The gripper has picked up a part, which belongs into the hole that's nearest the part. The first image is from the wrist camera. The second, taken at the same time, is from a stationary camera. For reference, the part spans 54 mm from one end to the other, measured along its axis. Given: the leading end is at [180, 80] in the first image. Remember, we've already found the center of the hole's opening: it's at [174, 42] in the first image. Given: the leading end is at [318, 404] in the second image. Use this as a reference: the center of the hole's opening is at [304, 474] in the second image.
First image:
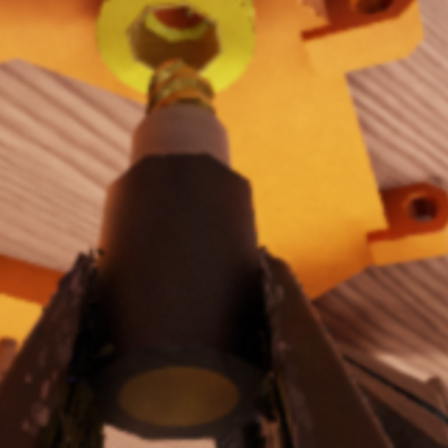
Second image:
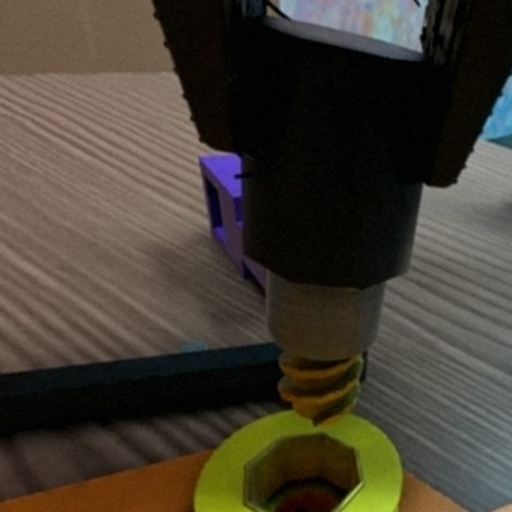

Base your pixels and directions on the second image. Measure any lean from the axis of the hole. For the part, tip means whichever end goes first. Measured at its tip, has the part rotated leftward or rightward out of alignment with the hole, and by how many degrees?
Leftward, 3°
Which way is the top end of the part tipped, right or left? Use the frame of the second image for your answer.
It's tipped right.
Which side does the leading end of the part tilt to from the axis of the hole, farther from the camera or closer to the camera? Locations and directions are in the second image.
Closer
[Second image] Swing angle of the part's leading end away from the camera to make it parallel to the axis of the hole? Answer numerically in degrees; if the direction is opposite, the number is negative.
2
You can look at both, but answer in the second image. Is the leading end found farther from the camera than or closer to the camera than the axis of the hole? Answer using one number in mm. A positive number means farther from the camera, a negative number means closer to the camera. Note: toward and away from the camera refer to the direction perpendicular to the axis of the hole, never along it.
2
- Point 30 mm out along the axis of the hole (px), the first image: [162, 152]
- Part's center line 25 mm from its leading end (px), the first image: [180, 187]
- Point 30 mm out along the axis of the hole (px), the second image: [300, 336]
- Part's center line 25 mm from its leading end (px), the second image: [329, 269]
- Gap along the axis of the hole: 15 mm
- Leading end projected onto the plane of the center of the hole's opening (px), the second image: [318, 463]
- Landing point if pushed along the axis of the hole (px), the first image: [184, 34]
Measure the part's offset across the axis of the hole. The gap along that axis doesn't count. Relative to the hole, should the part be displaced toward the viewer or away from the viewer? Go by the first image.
Away from the viewer
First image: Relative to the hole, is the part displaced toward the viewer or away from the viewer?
Toward the viewer
